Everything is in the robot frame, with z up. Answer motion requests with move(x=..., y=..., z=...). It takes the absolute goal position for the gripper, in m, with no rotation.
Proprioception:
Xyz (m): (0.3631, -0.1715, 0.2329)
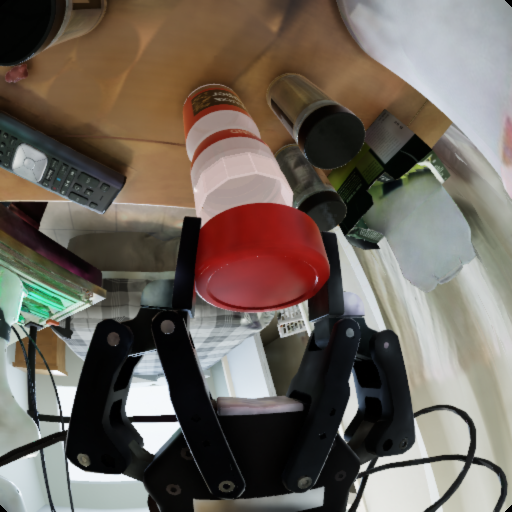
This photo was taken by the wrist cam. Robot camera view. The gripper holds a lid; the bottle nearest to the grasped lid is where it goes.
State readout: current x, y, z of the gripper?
(0.3631, -0.1715, 0.2329)
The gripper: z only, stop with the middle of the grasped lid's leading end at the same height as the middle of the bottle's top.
move(x=0.3631, y=-0.1715, z=0.2106)
